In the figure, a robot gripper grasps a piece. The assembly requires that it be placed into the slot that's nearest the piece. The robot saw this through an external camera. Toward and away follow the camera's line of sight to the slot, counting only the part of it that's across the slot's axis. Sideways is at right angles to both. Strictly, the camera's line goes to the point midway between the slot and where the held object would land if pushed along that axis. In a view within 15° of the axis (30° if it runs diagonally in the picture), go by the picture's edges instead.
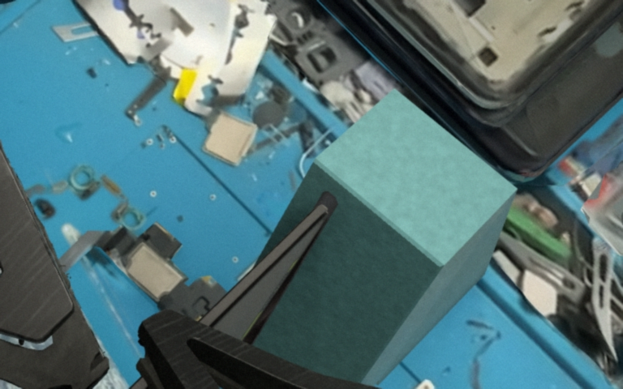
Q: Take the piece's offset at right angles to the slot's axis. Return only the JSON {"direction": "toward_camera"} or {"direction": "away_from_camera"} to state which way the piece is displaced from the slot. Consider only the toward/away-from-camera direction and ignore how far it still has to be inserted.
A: {"direction": "toward_camera"}
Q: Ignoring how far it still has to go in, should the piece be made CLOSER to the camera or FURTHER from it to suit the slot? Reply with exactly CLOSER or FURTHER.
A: FURTHER
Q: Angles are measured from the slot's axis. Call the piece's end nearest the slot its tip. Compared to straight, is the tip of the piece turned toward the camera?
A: No
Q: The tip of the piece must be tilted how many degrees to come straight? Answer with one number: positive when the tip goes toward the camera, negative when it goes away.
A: +15.2°
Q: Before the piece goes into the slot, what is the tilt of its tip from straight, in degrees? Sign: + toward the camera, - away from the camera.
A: -15.2°
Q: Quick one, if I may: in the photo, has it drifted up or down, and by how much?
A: Up, 0.9 mm
